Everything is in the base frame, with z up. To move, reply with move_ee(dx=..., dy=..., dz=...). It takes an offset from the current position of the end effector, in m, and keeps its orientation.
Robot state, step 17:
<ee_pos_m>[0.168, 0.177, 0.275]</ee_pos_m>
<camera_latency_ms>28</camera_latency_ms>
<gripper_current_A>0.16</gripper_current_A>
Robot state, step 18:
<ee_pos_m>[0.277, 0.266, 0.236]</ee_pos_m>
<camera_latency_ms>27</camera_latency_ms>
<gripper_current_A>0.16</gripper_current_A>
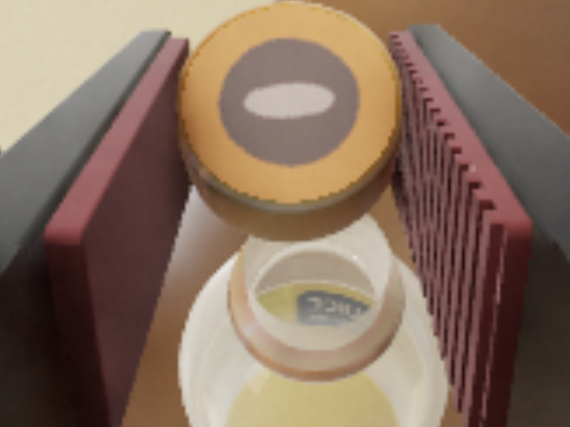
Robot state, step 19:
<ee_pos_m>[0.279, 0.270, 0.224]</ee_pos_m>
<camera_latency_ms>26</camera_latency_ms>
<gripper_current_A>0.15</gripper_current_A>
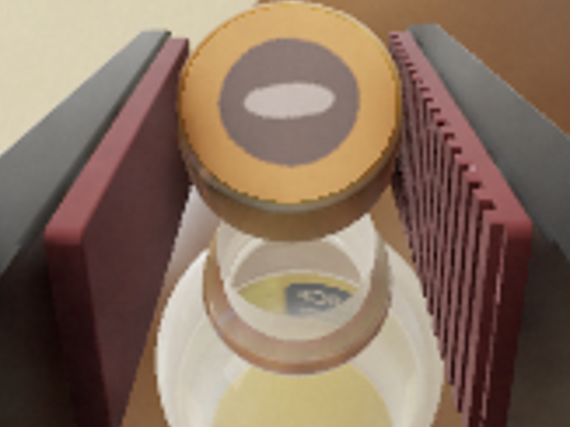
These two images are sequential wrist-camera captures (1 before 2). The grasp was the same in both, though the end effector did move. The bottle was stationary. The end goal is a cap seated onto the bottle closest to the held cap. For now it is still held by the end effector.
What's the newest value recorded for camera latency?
26 ms
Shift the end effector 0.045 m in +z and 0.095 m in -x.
move_ee(dx=-0.095, dy=0.000, dz=0.045)
